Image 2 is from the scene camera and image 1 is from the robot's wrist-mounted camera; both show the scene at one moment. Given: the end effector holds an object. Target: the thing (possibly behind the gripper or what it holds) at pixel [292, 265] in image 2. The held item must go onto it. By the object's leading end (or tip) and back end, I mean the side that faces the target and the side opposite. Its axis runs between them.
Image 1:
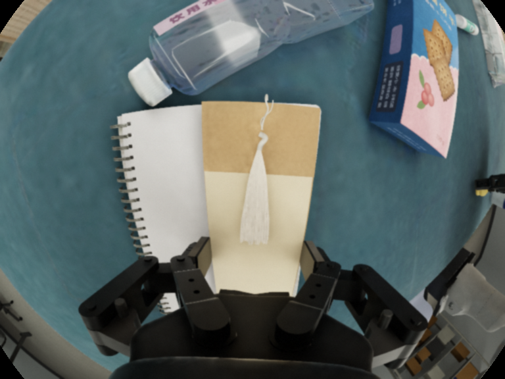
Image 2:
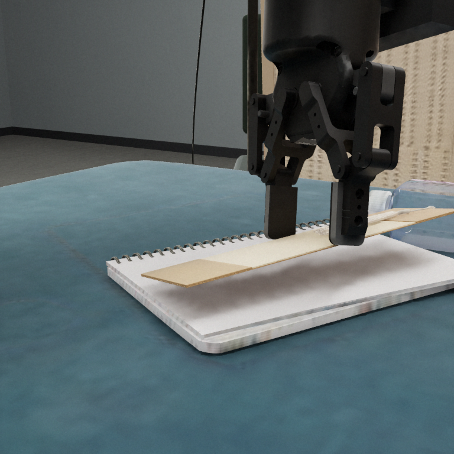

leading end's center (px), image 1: (256, 249)
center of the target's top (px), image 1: (226, 236)
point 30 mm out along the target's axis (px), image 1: (228, 257)
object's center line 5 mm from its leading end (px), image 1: (255, 253)
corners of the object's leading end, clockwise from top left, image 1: (202, 97), (320, 100), (284, 323), (221, 320)
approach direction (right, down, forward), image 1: [-0.16, -0.31, 0.94]
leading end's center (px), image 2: (312, 241)
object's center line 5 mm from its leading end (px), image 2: (310, 234)
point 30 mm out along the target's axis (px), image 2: (293, 224)
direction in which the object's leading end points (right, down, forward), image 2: [0.17, 0.98, 0.12]
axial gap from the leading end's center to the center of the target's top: 23 mm
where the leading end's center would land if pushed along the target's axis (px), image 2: (311, 274)
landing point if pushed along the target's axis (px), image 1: (251, 234)
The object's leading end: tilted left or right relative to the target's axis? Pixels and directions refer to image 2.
right
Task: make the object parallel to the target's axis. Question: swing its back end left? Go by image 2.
no
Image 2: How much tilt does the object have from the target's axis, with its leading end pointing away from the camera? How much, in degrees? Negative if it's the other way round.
-7
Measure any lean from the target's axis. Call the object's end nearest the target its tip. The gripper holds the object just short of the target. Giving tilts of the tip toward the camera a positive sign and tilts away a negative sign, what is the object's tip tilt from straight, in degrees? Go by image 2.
+7°
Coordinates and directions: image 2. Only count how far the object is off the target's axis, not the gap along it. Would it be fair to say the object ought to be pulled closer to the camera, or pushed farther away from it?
pushed
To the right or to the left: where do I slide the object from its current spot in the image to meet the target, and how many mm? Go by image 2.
To the left, 13 mm
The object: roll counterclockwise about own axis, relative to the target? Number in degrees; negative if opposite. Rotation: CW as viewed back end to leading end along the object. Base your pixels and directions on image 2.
-1
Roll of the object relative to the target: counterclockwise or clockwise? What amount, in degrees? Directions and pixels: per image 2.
clockwise, 1°
